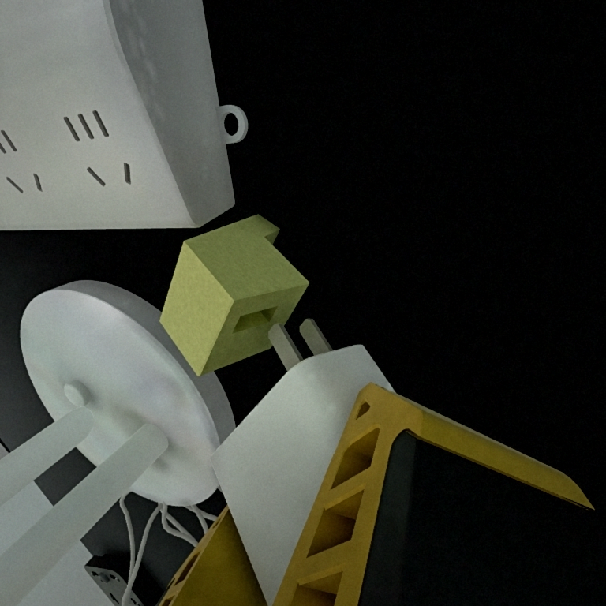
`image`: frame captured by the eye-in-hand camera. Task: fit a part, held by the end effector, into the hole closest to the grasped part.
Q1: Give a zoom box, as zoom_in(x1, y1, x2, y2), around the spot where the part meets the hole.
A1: zoom_in(160, 260, 390, 490)
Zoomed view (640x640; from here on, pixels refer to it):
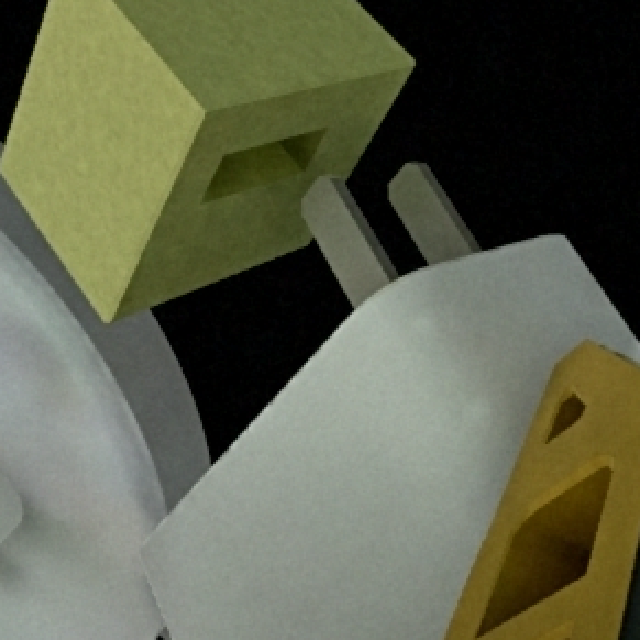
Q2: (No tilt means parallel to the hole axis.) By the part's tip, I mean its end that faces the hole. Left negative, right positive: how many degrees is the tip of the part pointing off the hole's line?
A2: 10°
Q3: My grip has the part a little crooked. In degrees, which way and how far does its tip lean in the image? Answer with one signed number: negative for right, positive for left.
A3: -10°
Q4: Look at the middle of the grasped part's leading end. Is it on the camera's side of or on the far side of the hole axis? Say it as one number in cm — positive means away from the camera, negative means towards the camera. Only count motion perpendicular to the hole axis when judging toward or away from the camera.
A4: 0.39
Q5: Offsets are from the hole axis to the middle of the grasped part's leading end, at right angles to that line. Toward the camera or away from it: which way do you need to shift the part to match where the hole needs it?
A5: Toward
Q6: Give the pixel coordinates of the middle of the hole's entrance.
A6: (266, 164)
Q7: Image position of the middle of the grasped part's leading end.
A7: (360, 179)
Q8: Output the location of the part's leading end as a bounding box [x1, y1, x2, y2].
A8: [296, 155, 420, 205]
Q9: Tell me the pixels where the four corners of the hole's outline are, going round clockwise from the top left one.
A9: (223, 155), (329, 126), (304, 171), (199, 204)
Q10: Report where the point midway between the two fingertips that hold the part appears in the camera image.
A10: (409, 523)
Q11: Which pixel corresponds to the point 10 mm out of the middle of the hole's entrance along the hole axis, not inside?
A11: (323, 231)
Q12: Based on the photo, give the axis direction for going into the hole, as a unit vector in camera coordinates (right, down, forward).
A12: [-0.64, -0.67, 0.38]
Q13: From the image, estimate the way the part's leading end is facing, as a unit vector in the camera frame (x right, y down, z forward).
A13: [-0.49, -0.76, 0.42]
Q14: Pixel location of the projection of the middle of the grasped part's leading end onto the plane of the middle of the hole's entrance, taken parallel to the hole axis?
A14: (322, 136)
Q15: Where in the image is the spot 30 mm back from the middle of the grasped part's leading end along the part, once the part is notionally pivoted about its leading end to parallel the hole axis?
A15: (553, 395)
